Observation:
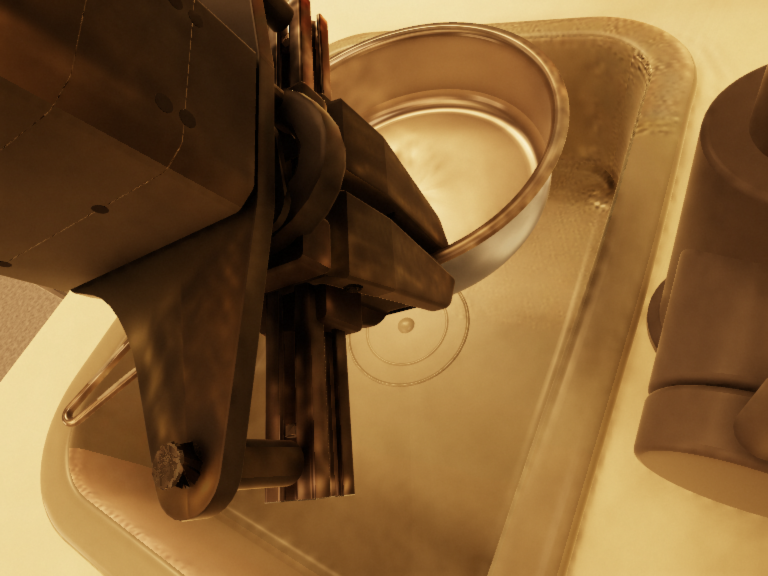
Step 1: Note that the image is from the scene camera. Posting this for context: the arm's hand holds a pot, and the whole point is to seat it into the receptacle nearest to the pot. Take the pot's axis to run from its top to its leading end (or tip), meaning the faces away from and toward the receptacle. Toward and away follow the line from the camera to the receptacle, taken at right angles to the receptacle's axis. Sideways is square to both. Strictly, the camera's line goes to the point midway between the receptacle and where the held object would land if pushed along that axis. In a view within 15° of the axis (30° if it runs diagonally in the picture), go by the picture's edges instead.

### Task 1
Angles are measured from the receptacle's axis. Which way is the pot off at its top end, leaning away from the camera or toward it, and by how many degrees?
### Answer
Toward the camera, 2°
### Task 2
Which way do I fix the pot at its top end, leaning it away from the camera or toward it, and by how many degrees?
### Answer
Away from the camera, 2°
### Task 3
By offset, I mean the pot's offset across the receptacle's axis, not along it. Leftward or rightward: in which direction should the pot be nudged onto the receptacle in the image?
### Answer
Leftward
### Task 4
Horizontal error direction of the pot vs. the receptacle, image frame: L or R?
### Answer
R
